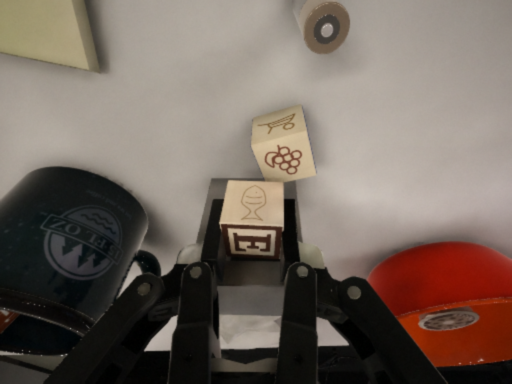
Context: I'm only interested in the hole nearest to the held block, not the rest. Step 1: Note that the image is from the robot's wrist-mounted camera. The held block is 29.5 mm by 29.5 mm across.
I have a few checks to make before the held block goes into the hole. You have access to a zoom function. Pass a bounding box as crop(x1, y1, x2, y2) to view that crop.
crop(200, 150, 330, 280)
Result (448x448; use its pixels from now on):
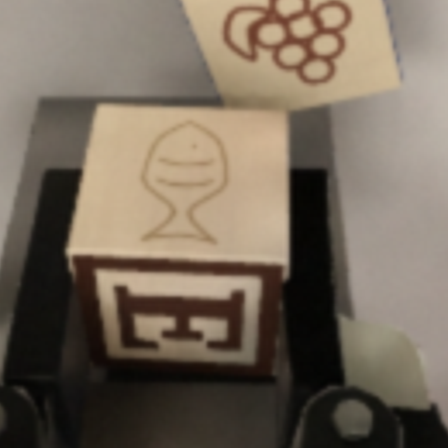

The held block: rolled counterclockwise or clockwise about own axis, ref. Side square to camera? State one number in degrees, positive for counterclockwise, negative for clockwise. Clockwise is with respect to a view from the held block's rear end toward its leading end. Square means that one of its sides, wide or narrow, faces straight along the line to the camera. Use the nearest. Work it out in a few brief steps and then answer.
Across its leading end, its midline runs from (100, 290) to (277, 298)
Square to the camera, that would run from (99, 297) to (276, 291)
So it's rolled about 5° clockwise
Final answer: -5

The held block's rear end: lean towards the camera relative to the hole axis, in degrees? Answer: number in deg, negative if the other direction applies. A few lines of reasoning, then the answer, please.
Leading end at (188, 294)
20 mm back along its center line: (186, 217)
If it were straight, that would be at (184, 215)
The difference has a component of 2.3 px closer to the camera
At about 5.04 px/mm, that's 2.3 / 5.04 = 0.5 mm
Its rear end leans asin(0.5 / 20) = 1° that way, so its leading end points farther from the camera
Final answer: 1

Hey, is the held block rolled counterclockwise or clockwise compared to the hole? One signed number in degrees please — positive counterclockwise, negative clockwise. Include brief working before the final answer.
Across its leading end, its midline runs from (100, 290) to (277, 298)
Matched to the hole, that would run from (100, 292) to (277, 296)
So it's rolled about 2° clockwise
Final answer: -2

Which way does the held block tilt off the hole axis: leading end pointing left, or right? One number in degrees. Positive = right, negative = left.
-1
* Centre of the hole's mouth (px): (191, 299)
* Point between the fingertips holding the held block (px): (186, 205)
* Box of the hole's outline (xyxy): [86, 226, 289, 384]
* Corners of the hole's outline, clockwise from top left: (107, 226), (281, 228), (289, 384), (86, 381)

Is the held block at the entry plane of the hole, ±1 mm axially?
Yes
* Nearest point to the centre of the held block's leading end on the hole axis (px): (191, 297)
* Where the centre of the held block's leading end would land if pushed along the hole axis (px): (188, 297)
